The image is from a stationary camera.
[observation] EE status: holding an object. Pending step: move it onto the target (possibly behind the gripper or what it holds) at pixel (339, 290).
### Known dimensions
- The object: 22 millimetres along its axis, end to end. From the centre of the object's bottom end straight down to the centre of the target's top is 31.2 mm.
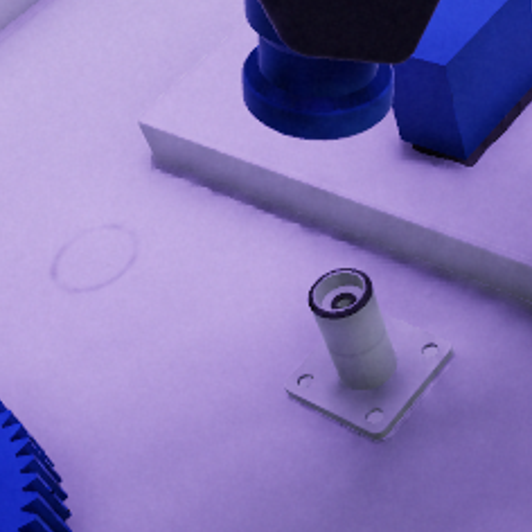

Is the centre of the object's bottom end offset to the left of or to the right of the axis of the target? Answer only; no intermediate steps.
right
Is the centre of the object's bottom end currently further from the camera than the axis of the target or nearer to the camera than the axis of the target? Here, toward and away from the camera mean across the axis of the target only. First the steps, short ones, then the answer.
Leading end at (318, 98), target at (339, 290)
Gap along the axis ≈ 31.2 mm
Pushed straight on, it lands at (387, 309)
Its miss has a component of 33.3 px nearer to the camera
Scale that way ≈ 5.74 px/mm
Offset = 33.3 / 5.74 = 5.8 mm
Final answer: nearer
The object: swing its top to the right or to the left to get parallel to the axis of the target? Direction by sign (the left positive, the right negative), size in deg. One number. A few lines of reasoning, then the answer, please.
Leading end at (318, 98)
10 mm back along its center line: (318, 3)
If it were straight, that would be at (288, 8)
The difference has a component of 30.6 px to the right
At about 10.95 px/mm, that's 30.6 / 10.95 = 2.8 mm
Its top leans asin(2.8 / 10) = 16° that way, so its leading end points to the left
Final answer: 16
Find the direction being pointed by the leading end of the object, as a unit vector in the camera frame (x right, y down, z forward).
[-0.05, 0.65, 0.76]
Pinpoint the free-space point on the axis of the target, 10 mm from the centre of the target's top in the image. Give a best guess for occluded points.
(317, 233)
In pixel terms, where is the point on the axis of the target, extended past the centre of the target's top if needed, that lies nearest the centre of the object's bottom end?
(261, 83)
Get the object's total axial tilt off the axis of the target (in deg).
16
